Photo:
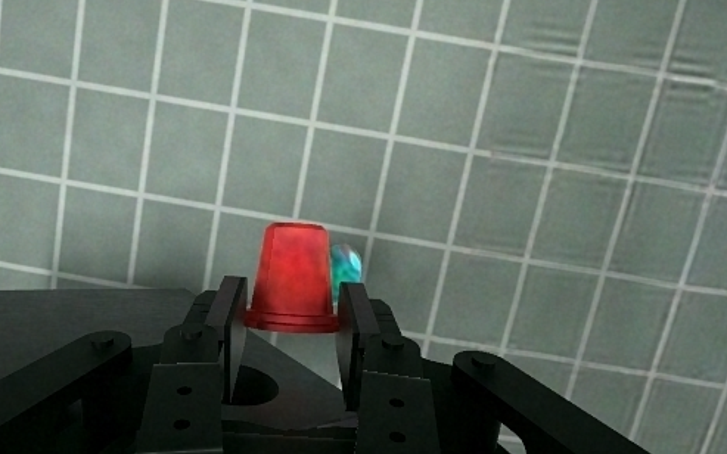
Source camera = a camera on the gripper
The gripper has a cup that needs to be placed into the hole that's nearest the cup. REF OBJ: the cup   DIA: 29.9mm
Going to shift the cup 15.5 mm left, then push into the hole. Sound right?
Not yet. Tilt the cup's rear end 6 degrees right and 11 degrees toward the camera, pivoting on its leading end. Then make that move, and push it straight in.
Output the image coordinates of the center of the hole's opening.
(230, 382)
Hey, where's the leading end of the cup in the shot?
(290, 326)
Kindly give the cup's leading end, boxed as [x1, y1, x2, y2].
[242, 321, 339, 333]
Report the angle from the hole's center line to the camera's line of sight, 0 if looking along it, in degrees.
66 degrees
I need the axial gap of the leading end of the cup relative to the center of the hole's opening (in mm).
21.3 mm
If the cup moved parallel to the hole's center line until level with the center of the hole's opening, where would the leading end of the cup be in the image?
(279, 390)
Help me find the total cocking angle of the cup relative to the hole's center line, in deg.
13 degrees
